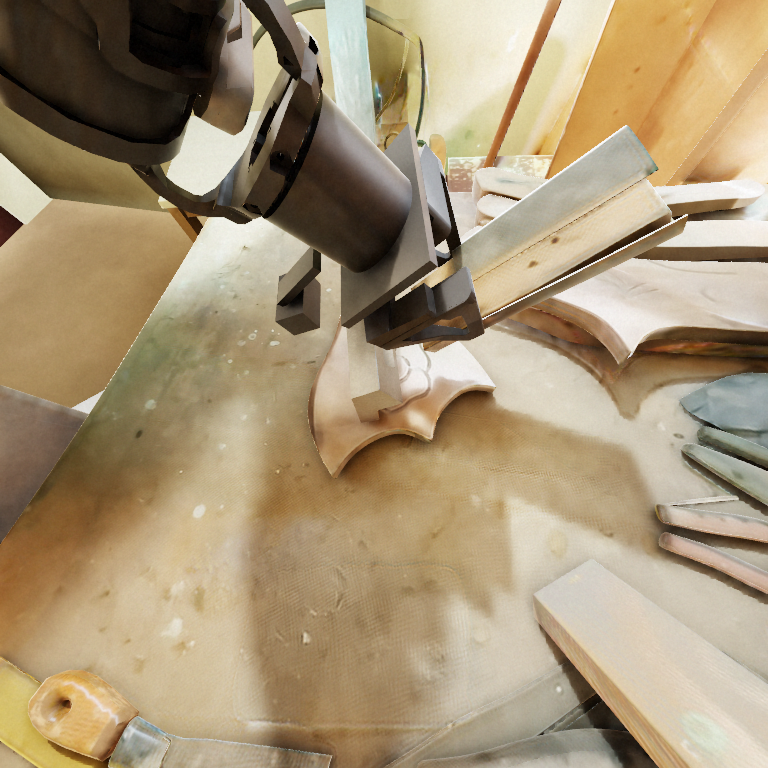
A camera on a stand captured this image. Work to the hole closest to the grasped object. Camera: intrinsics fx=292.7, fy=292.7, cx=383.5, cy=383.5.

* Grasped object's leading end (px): (422, 319)
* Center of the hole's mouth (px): (385, 334)
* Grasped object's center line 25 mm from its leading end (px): (446, 305)
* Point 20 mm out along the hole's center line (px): (405, 327)
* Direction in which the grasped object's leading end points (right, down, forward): [-0.71, 0.35, 0.61]
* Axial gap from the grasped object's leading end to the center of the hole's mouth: 36.3 mm
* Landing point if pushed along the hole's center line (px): (385, 334)
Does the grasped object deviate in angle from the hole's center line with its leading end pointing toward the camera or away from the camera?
Away
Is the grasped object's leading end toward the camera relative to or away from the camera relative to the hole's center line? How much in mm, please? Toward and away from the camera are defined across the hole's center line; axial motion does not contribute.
Unclear from this view: somewhere between 5.0 mm toward and 6.0 mm away. A closer look or another angle would help.
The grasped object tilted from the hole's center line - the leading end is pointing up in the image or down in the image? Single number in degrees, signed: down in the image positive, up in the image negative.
9
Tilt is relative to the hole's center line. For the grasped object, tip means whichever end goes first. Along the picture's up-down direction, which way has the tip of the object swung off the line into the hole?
Downward
